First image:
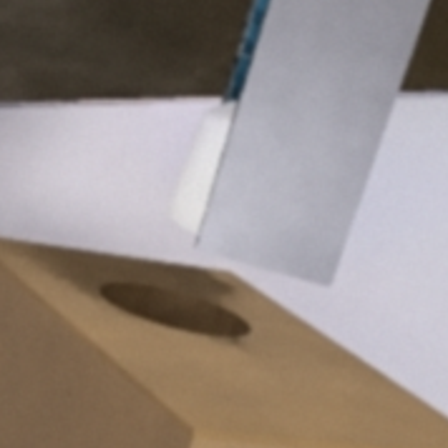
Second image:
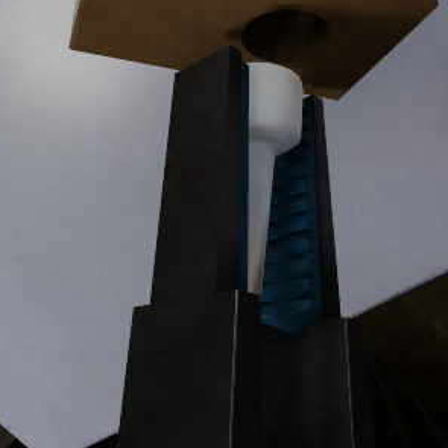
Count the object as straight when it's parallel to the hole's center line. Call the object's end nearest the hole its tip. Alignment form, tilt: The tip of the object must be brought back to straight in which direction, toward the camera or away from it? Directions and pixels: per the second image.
The tip must be brought back 3° away from the camera.
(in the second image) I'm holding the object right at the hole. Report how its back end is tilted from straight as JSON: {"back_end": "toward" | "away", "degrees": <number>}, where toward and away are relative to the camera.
{"back_end": "away", "degrees": 3}
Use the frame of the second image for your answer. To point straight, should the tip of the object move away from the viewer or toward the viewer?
away
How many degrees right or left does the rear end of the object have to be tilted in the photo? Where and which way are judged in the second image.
3° right.
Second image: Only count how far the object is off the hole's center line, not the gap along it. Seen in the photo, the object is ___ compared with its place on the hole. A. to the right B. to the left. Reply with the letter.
B
